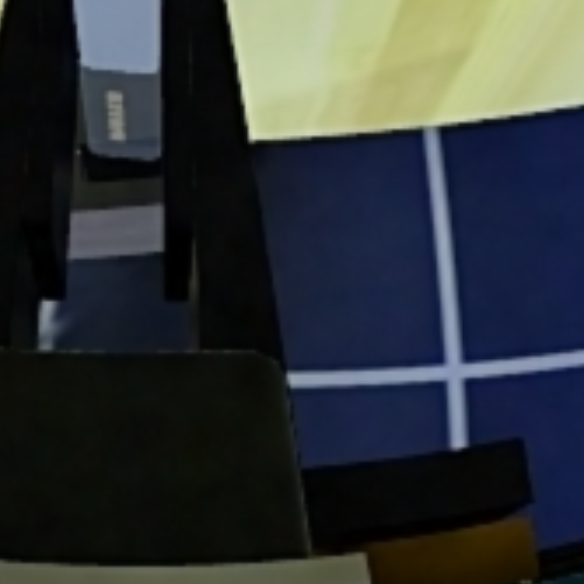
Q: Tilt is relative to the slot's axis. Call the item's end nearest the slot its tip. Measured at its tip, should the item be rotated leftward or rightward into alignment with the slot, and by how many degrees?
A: Rightward, 2°
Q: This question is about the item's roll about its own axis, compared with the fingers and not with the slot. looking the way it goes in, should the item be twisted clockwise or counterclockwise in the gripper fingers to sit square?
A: counterclockwise
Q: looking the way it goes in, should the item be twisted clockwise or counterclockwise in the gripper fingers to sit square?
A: counterclockwise
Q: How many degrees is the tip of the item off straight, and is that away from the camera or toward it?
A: 7°, toward the camera
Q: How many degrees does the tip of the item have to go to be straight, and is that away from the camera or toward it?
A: 7°, away from the camera
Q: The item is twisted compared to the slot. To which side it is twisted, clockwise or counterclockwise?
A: Clockwise
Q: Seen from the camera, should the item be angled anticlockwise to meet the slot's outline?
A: Yes
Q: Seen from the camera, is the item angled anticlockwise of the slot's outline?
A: No
